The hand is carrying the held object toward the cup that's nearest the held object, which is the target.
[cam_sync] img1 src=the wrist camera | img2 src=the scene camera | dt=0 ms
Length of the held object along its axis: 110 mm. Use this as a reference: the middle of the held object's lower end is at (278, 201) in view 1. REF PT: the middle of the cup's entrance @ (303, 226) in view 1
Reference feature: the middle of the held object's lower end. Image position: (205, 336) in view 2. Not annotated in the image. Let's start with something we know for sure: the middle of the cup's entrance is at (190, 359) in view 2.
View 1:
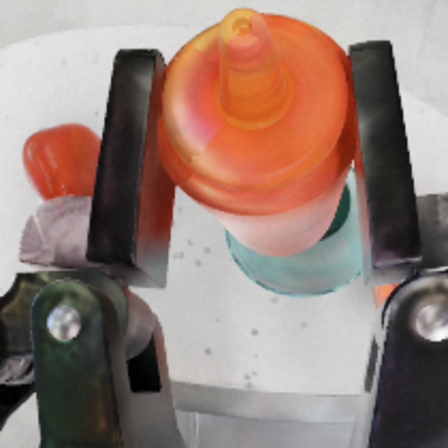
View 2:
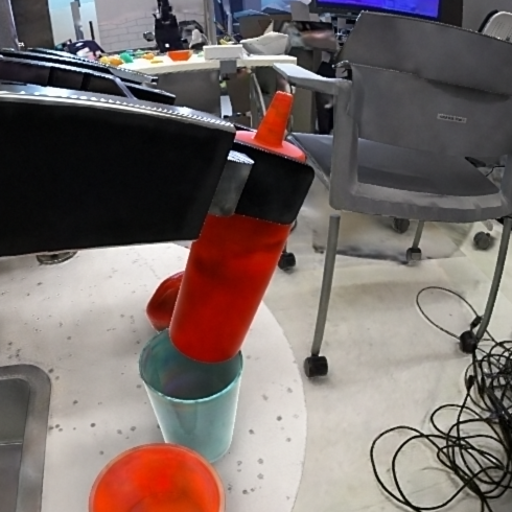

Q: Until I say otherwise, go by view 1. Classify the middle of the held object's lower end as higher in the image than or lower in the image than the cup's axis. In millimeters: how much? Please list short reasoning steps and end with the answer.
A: Leading end at (278, 201), cup at (303, 226)
Gap along the axis ≈ 5.6 mm
Pushed straight in, it lands at (280, 199)
Its miss has a component of 27.4 px up in the image
Scale that way ≈ 3.11 px/mm
Offset = 27.4 / 3.11 = 8.8 mm
=> higher, 8.8 mm
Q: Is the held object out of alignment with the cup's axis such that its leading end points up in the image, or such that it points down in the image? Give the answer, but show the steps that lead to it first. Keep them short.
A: Leading end at (278, 201)
50 mm back along its center line: (274, 177)
If it were straight, that would be at (262, 225)
The difference has a component of 48.0 px up in the image
At about 4.53 px/mm, that's 48.0 / 4.53 = 10.6 mm
Its rear end leans asin(10.6 / 50) = 12° that way, so its leading end points down in the image
=> down
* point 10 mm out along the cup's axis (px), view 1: (302, 231)
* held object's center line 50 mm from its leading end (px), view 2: (228, 244)
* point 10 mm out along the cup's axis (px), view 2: (189, 344)
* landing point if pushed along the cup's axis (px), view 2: (205, 345)
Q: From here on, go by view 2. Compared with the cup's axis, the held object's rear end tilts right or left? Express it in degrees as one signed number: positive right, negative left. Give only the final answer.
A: 13
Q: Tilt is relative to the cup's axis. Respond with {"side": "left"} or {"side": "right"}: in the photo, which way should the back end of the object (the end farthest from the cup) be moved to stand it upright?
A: {"side": "left"}
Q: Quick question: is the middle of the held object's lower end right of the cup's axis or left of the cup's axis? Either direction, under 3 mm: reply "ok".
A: right
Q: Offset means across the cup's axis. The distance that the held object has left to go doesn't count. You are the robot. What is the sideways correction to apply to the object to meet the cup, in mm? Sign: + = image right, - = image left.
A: -7.5 mm
